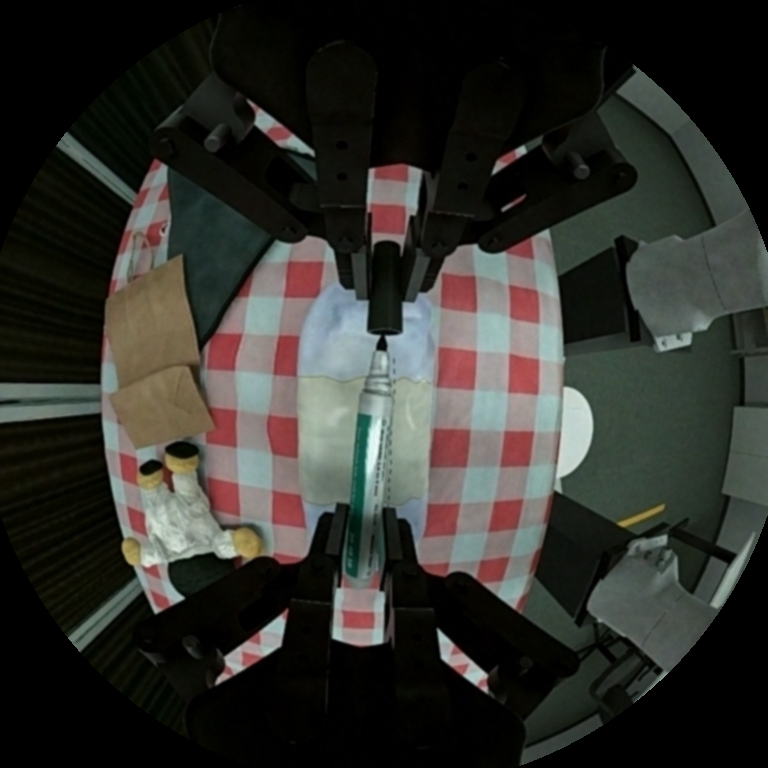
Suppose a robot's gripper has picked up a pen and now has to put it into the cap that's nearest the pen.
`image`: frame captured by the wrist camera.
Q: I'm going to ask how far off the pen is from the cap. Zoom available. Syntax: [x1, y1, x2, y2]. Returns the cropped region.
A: [310, 300, 410, 400]
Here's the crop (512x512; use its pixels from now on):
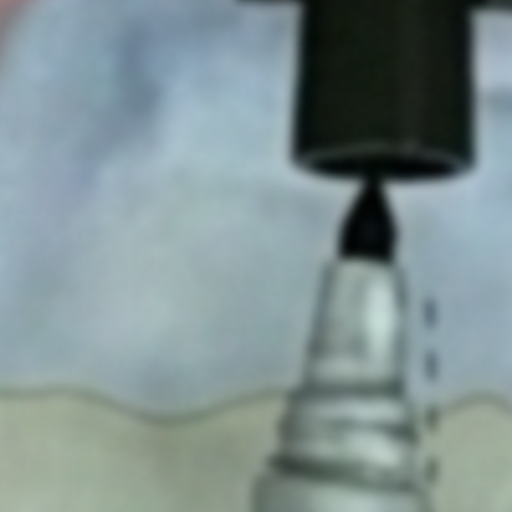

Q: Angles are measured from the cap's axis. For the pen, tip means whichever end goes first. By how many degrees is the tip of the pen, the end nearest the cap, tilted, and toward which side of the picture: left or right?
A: 4° to the right

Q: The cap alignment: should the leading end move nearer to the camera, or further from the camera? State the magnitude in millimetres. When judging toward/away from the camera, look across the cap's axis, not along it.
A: Can't tell exactly from this view: probably between 9.0 mm nearer and 1.0 mm further. A closer look or another angle would help.
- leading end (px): (373, 182)
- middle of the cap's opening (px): (382, 167)
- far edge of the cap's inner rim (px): (382, 180)
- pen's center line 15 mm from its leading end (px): (356, 350)
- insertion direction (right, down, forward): [0.02, -1.00, 0.01]
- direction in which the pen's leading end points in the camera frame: [0.10, -0.99, 0.03]
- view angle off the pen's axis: 78°
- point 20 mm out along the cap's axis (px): (377, 396)
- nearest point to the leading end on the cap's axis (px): (382, 178)
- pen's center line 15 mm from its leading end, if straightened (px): (369, 351)
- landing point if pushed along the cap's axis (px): (374, 171)
